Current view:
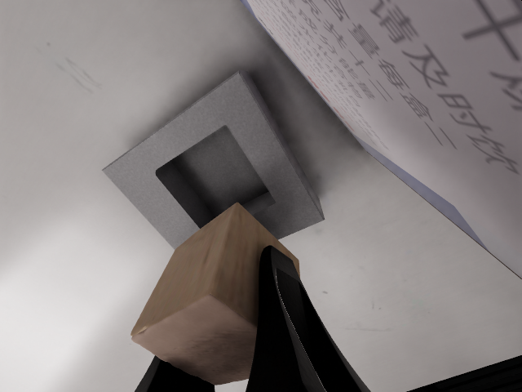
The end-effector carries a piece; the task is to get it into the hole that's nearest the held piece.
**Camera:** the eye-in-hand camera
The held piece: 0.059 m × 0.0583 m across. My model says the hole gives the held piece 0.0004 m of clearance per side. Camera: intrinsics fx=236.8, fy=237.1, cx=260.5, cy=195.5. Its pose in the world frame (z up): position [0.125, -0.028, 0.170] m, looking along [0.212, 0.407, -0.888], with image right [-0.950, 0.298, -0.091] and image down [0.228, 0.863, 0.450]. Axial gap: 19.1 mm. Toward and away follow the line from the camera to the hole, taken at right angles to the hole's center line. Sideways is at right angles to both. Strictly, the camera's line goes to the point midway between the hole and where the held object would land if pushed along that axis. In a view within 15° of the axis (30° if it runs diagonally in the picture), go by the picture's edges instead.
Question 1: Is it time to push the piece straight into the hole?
No. Tilt the piece's tail end 3° left and 5° toward the camera, pivoting on its leading end. Twist it 9° clockwise, as seen from its tail end. Shift the piece 2.95 cm left and 2.91 cm toward the camera. Then push it straight in.
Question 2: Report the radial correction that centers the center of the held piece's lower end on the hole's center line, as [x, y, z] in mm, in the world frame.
[4.0, -41.2, 0.0]
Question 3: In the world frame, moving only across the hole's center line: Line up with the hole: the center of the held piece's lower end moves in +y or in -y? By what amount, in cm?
4.12 cm -y
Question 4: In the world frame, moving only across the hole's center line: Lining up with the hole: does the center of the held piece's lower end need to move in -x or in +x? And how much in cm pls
0.40 cm +x
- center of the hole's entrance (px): (215, 187)
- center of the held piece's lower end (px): (236, 253)
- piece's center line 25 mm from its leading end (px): (229, 285)
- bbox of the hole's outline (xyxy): [152, 124, 276, 236]
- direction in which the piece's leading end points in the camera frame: [0.08, -0.53, 0.85]
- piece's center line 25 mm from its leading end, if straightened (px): (228, 282)
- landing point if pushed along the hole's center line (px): (241, 235)
